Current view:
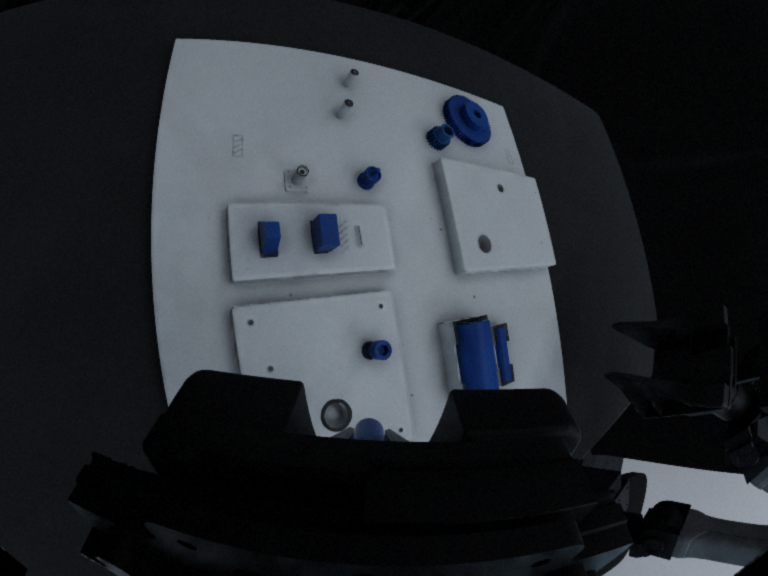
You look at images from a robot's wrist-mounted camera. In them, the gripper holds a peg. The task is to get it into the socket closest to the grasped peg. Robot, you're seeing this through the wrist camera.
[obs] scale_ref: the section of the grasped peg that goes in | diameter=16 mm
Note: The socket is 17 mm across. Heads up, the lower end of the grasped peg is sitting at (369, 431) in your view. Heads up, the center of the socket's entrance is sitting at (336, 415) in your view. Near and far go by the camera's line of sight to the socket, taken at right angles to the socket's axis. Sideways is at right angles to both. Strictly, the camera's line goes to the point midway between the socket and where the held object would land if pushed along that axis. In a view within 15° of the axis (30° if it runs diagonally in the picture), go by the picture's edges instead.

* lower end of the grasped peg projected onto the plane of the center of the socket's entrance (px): (341, 419)

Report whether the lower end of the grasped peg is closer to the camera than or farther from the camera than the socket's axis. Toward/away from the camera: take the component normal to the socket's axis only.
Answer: farther

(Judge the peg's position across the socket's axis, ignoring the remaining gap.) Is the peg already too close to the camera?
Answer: No
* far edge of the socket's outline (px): (347, 420)
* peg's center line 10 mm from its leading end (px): (369, 437)
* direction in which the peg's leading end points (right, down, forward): [-0.04, 0.11, 0.99]
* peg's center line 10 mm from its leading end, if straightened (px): (377, 435)

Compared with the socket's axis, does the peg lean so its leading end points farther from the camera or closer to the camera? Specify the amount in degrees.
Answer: farther, 23°

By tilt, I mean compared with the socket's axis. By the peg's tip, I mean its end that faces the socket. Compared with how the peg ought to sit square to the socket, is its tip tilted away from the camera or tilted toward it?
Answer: Away from the camera
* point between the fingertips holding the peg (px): (367, 435)
